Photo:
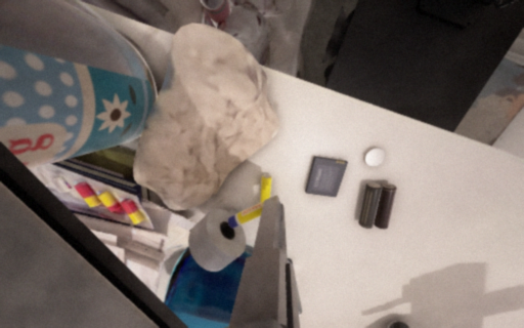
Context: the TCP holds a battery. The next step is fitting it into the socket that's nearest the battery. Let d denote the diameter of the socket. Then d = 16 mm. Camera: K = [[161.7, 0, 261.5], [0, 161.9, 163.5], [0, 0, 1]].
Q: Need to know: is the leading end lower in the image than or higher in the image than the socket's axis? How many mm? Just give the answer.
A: higher, 3.7 mm

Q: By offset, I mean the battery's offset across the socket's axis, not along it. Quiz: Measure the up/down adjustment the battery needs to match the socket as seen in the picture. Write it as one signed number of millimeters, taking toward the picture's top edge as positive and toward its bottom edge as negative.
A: -3.7 mm

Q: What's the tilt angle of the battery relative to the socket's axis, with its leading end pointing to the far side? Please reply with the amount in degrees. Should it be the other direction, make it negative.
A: -8

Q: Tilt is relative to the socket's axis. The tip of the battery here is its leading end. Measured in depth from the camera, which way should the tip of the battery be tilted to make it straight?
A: Away from the camera

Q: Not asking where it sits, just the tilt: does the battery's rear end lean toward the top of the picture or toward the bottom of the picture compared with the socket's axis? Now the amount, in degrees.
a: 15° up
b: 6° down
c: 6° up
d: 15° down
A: d

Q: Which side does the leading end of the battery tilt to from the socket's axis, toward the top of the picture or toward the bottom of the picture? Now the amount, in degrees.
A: up, 15°

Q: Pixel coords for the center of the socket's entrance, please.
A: (227, 230)

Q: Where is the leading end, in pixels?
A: (229, 223)

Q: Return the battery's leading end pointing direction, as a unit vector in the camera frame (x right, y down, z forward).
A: [-0.89, 0.44, 0.13]

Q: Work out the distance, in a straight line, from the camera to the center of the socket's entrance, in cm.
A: 16.3 cm

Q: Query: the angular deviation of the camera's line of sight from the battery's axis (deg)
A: 64°

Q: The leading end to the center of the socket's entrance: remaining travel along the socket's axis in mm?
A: 6.7 mm

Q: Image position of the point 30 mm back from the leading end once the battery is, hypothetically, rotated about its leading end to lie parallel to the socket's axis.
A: (252, 203)

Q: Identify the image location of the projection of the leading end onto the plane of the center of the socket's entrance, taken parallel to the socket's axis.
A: (224, 227)
